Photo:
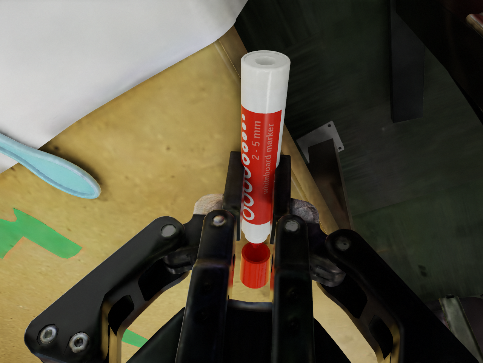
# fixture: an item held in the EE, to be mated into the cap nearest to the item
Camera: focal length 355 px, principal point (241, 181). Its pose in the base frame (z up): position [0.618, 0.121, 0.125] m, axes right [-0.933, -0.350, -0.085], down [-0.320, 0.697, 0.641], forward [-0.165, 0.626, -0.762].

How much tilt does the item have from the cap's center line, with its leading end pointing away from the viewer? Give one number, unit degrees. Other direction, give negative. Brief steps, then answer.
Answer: Leading end at (255, 246)
50 mm back along its center line: (259, 178)
If it were straight, that would be at (260, 178)
The difference has a component of 0.8 px toward the viewer
At about 1.35 px/mm, that's 0.8 / 1.35 = 0.6 mm
Its back end leans asin(0.6 / 50) = 1° that way, so its leading end points away from the viewer
Answer: 1

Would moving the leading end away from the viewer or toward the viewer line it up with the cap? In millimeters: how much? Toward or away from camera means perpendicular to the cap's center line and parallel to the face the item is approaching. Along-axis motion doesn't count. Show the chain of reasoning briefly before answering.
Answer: Leading end at (255, 246), cap at (255, 252)
Gap along the axis ≈ 2.8 mm
Pushed straight in, it lands at (255, 249)
Its miss has a component of 2.7 px away from the viewer
Scale that way ≈ 1.39 px/mm
Offset = 2.7 / 1.39 = 1.9 mm
Answer: 1.9 mm toward

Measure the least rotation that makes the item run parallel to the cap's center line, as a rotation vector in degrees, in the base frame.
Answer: [1, 0, 0]

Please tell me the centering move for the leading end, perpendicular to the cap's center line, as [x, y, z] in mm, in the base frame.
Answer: [-0.5, -0.2, 2.0]

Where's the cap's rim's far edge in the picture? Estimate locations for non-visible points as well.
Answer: (256, 242)

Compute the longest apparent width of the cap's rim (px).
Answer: 24

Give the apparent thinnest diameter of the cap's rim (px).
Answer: 19

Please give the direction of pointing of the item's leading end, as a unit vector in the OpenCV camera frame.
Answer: [-0.01, 0.76, 0.66]

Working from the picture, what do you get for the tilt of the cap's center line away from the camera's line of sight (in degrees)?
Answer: 39

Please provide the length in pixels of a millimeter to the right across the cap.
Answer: 1.8

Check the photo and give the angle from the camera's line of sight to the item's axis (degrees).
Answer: 39

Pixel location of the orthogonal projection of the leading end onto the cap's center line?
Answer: (256, 248)
